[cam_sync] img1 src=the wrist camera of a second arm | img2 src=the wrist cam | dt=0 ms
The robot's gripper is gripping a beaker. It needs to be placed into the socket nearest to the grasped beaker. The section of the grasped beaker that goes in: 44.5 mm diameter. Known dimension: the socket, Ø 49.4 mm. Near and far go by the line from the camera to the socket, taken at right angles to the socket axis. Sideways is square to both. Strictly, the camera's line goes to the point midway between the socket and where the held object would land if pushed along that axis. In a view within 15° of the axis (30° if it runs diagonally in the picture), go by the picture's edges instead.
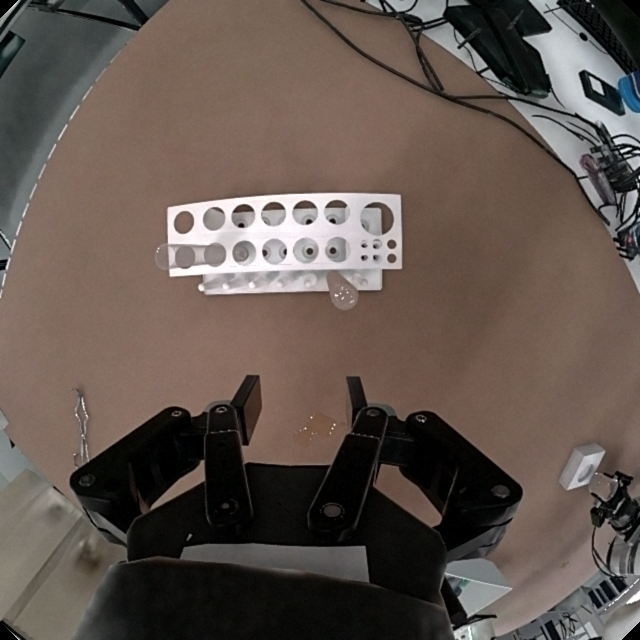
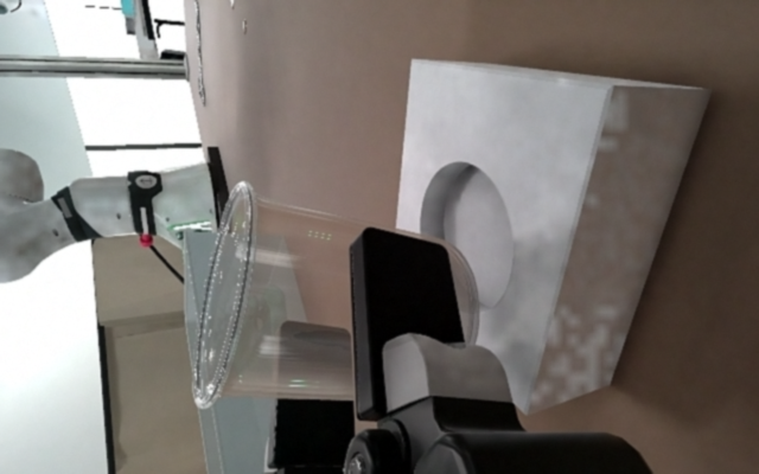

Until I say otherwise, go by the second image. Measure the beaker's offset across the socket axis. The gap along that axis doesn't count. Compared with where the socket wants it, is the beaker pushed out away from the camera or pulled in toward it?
Pulled in

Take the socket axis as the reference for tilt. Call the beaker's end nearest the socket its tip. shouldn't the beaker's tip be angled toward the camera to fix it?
yes

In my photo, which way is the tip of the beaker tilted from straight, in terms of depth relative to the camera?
Away from the camera

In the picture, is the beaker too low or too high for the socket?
It's too low in the picture.

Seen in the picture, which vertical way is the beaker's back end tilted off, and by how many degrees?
Up, 17°

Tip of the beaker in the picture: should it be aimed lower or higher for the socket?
higher
